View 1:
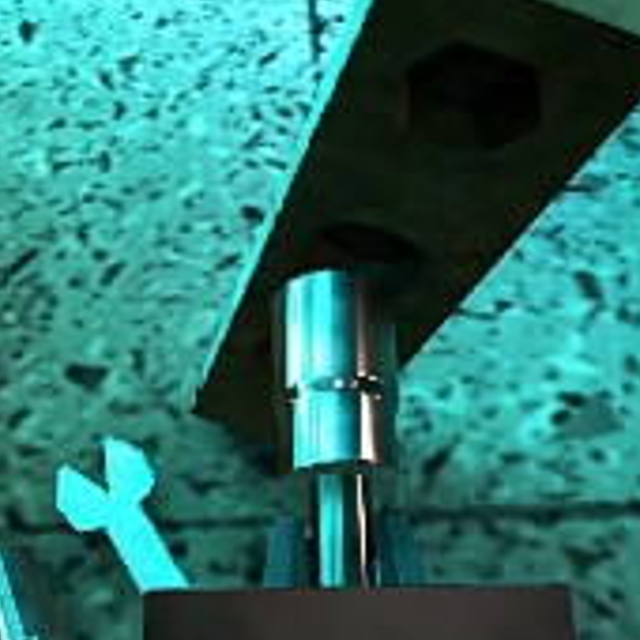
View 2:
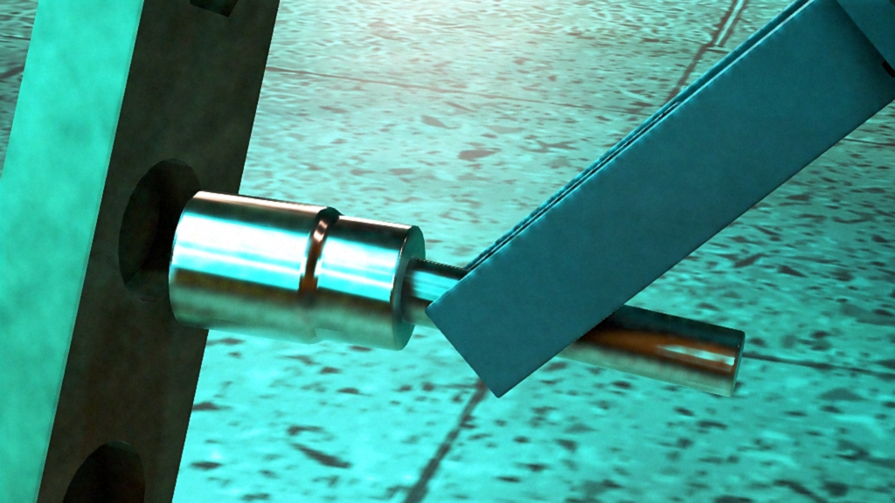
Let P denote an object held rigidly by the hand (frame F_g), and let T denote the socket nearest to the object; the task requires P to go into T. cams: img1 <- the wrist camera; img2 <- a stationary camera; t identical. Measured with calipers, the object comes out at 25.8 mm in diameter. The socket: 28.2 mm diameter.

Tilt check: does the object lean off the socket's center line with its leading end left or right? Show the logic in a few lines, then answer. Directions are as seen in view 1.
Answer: Leading end at (331, 302)
50 mm back along its center line: (343, 524)
If it were straight, that would be at (280, 519)
The difference has a component of 62.0 px right
At about 5.3 px/mm, that's 62.0 / 5.3 = 11.7 mm
Its rear end leans asin(11.7 / 50) = 14° that way, so its leading end points left
Answer: Left
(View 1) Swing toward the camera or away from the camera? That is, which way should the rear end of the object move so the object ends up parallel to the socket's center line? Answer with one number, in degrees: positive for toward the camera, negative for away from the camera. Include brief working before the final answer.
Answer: If it were straight, the object would be seen about 58° from end-on
It's seen about 57° from end-on
Its rear end leans 58 - 57 = 1° toward the camera, so its leading end points away from the camera
Answer: -1
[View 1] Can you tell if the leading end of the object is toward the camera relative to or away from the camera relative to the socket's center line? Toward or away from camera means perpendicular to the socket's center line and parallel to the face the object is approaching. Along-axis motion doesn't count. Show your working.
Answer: View 1: leading end at (331, 302), socket at (364, 262)
View 2: leading end at (192, 257), socket at (162, 231)
Let g be the gap along the axis, d the offset away from view 1's camera, and s the offset to the right in view 1
s ≈ -5.2 mm
In view 1 it looks 10.2 mm out along the axis: 0.82 g + 0.57 d + 0.01 s = 10.2
In view 2 it looks 3.5 mm across the axis (down is positive): 0.97 d - 0.23 s = 3.5
Solving: g = 10.9 mm, d = 2.4 mm
Answer: Away
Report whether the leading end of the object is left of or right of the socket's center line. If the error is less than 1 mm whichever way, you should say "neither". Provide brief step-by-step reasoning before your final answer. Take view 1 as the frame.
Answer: Leading end at (331, 302), socket at (364, 262)
Gap along the axis ≈ 10.8 mm
Pushed straight in, it lands at (340, 262)
Its miss has a component of 23.2 px left
Scale that way ≈ 4.43 px/mm
Offset = 23.2 / 4.43 = 5.2 mm
Answer: Left
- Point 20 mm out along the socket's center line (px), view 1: (348, 337)
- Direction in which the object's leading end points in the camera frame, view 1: [0.00, -0.82, 0.58]
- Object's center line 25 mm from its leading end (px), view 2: (320, 275)
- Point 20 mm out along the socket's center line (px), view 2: (250, 251)
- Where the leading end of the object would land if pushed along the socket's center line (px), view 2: (145, 245)
